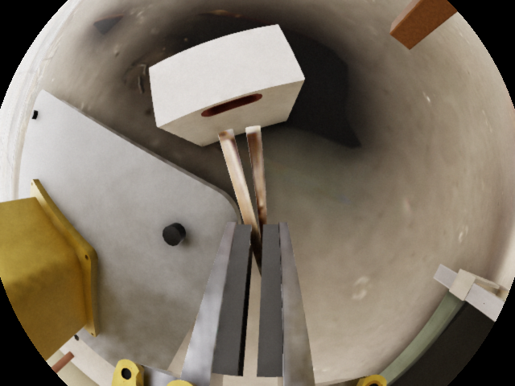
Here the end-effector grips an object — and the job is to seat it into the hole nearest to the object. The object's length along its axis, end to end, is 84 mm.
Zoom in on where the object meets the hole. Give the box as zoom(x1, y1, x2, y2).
zoom(140, 60, 350, 270)
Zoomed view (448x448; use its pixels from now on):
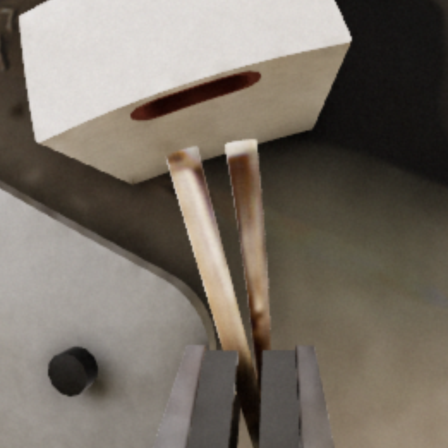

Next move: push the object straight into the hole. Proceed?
No. Tilt the object's back end 5° to the right and 4° toward the viewer, pivoting on its leading end. Shift the object 2.1 mm toward the viewer. Then slide it straight in.

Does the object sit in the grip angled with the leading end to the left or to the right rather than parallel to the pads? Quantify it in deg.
left, 11°
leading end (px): [209, 144]
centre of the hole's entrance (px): [195, 96]
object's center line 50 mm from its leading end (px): [250, 346]
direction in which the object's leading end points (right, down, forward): [-0.19, -0.97, -0.15]
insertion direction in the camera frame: [-0.29, -0.95, -0.08]
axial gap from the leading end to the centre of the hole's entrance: 12.3 mm
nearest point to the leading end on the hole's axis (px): [208, 141]
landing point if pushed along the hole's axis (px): [196, 99]
